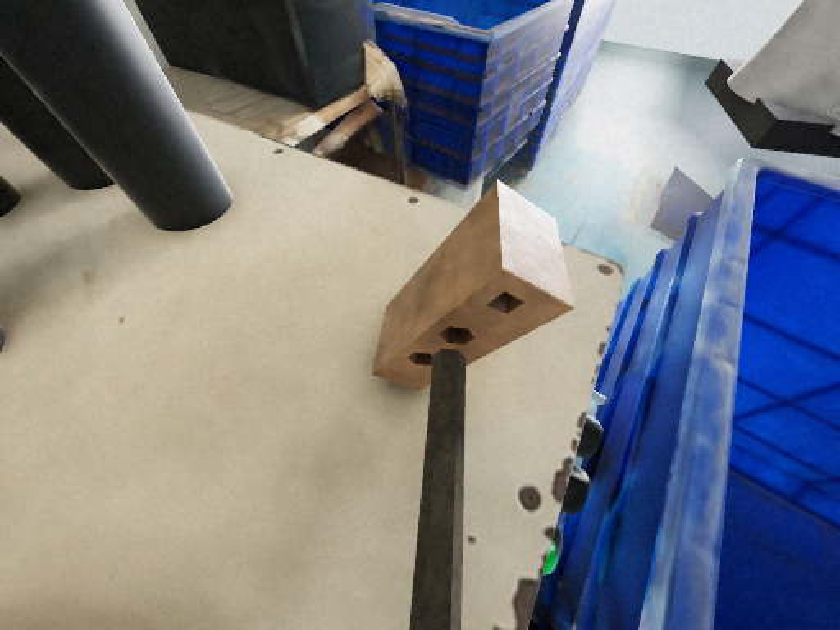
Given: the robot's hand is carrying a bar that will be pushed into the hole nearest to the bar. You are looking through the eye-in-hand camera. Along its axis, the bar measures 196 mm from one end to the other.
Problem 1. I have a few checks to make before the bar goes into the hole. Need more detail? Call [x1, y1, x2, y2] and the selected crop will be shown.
[380, 280, 580, 480]
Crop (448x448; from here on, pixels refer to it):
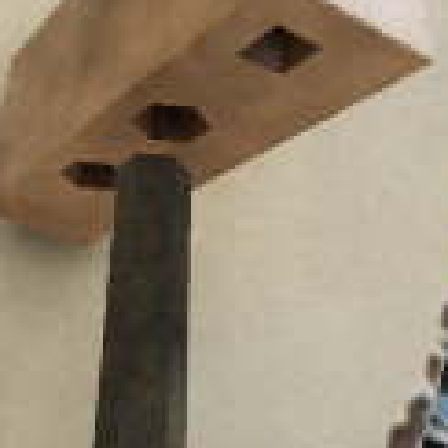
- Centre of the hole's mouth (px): [171, 124]
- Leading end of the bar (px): [154, 170]
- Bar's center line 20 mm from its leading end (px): [146, 316]
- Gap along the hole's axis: 12.5 mm
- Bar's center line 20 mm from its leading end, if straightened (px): [145, 317]
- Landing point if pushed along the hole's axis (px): [159, 94]
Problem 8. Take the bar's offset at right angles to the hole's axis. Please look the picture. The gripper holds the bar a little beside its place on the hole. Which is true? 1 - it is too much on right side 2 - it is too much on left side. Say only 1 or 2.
2
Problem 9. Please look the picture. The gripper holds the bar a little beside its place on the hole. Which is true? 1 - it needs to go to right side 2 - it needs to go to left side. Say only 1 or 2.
1
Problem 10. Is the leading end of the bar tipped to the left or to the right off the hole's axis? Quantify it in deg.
0°
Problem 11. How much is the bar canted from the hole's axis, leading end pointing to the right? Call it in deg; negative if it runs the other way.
0
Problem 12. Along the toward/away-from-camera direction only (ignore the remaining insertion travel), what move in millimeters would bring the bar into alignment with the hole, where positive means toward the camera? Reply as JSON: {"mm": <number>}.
{"mm": -8.2}
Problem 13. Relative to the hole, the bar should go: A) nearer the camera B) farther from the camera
B
